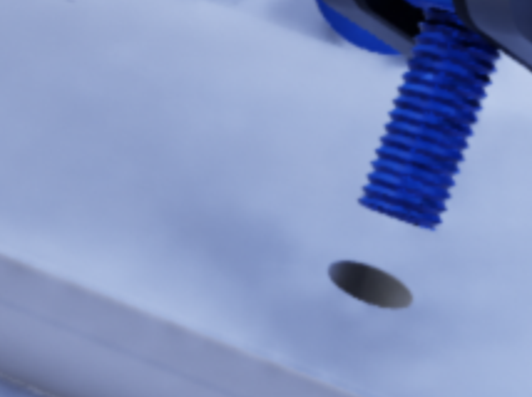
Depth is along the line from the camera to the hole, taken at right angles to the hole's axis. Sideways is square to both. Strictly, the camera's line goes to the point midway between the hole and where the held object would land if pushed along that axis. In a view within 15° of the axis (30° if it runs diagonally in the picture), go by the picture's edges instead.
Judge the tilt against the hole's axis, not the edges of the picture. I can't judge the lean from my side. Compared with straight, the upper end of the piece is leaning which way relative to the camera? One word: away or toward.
away
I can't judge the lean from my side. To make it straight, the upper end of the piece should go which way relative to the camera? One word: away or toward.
toward
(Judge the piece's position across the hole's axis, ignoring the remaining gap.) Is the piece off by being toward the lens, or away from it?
Toward the lens, 6.2 mm.
